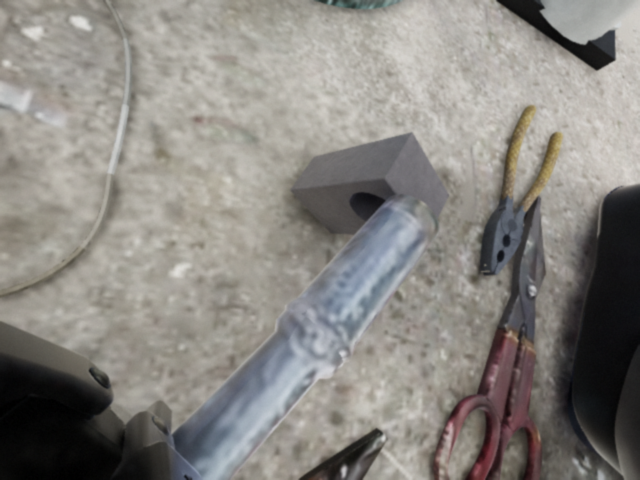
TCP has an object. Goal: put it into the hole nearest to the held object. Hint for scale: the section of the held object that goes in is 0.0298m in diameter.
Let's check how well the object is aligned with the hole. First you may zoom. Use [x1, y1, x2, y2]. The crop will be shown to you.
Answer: [180, 120, 540, 480]
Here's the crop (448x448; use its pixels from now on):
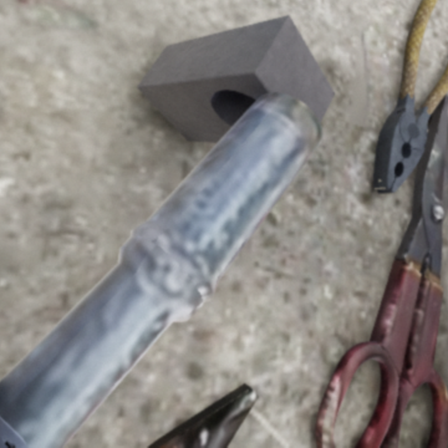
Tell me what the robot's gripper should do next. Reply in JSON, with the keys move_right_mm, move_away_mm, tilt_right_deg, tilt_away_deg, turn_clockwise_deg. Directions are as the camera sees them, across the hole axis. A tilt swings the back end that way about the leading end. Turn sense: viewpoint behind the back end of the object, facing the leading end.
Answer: {"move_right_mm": -17.8, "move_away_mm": 16.2, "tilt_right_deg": 9, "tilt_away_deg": 8, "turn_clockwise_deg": 0}
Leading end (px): (286, 123)
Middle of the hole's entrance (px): (241, 113)
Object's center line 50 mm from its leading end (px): (212, 215)
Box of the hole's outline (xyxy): [210, 89, 274, 135]
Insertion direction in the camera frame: [0.50, -0.79, 0.35]
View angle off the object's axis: 51°
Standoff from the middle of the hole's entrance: 3.8 mm
